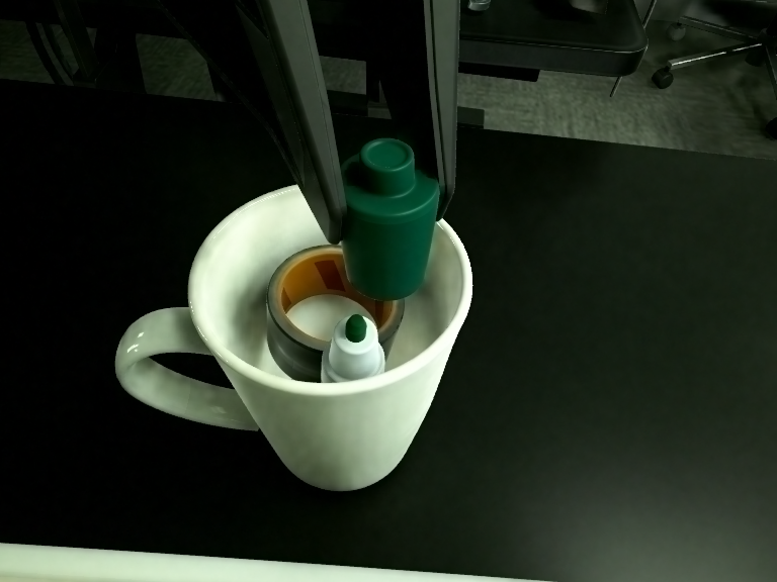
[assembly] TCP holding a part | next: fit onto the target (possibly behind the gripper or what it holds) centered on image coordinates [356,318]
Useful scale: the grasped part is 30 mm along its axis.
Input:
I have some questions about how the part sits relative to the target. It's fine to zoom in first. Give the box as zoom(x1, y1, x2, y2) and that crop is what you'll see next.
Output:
zoom(290, 140, 550, 400)
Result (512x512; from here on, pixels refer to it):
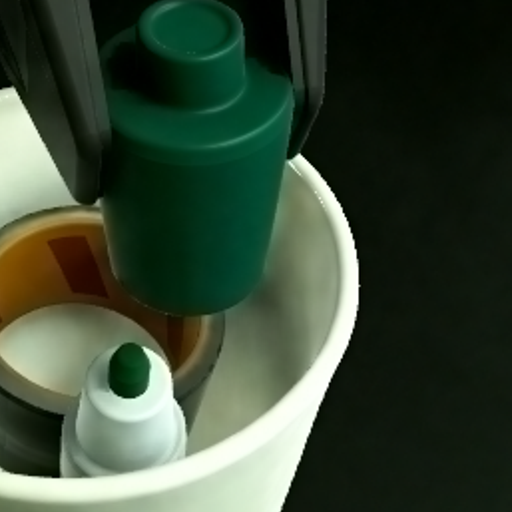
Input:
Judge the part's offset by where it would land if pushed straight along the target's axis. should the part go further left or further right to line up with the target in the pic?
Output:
further left
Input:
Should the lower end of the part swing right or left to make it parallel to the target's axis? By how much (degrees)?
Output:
Left, 1 degree
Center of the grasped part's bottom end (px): (187, 257)
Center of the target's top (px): (130, 352)
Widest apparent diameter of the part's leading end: 157 px
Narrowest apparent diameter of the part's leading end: 118 px
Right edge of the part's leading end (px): (267, 258)
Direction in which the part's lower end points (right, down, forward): [-0.03, 0.64, 0.77]
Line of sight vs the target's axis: 36 degrees
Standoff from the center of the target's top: 18 mm
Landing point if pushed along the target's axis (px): (182, 353)
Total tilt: 1 degree
